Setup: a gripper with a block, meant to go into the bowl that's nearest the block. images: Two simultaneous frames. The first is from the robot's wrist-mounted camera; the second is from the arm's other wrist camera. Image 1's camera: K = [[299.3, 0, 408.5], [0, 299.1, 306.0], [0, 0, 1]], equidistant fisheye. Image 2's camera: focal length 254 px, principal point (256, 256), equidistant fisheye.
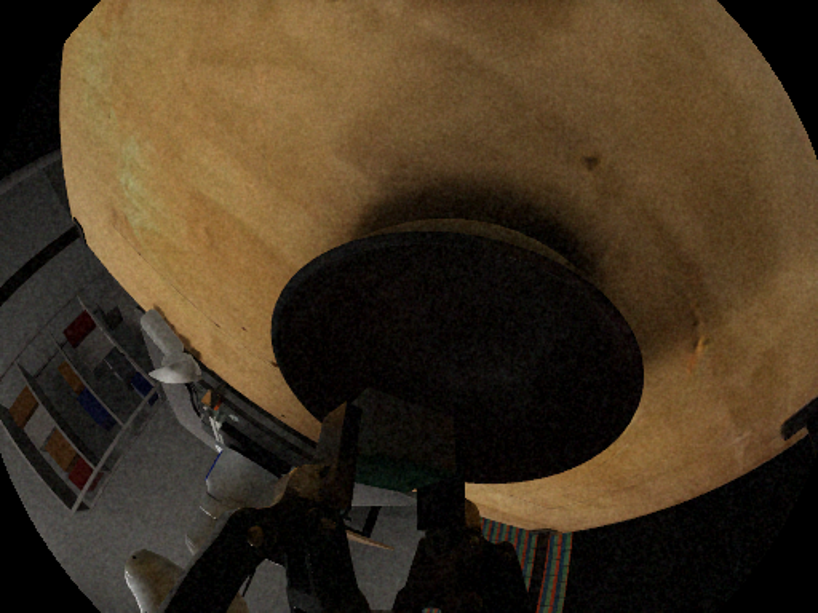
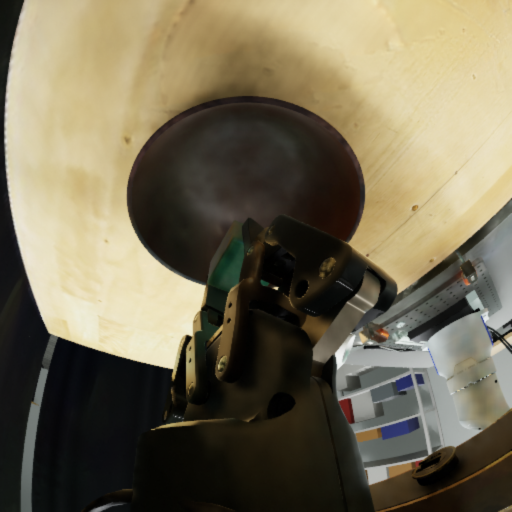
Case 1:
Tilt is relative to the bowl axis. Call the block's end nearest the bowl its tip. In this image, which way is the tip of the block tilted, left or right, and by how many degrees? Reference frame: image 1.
Left, 14 degrees

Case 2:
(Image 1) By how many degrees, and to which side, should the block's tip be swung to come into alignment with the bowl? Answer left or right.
14 degrees, right

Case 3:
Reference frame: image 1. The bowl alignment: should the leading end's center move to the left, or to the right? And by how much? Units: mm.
20.6 mm right

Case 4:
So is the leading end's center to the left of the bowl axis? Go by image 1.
yes

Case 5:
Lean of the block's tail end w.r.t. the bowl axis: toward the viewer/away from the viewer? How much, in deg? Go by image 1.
0 deg
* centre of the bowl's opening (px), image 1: (441, 417)
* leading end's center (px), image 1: (390, 419)
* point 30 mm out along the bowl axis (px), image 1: (424, 479)
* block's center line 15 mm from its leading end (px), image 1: (387, 452)
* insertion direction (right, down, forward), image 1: [0.27, -0.61, 0.75]
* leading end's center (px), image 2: (244, 251)
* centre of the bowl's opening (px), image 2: (246, 221)
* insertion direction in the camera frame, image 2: [-0.05, -0.74, 0.67]
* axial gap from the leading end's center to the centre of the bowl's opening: 8.7 mm
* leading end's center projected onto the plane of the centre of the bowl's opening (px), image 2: (244, 243)
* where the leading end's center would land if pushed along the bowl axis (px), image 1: (396, 403)

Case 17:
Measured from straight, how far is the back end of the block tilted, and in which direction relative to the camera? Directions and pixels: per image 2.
14°, toward the camera

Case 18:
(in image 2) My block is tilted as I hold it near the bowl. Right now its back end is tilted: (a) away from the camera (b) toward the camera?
b

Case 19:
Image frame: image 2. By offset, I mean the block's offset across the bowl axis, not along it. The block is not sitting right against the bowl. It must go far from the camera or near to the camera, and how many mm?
Near to the camera, by 20.6 mm.

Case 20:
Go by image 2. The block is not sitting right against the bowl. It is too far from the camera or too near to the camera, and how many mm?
Too far from the camera, by 20.6 mm.
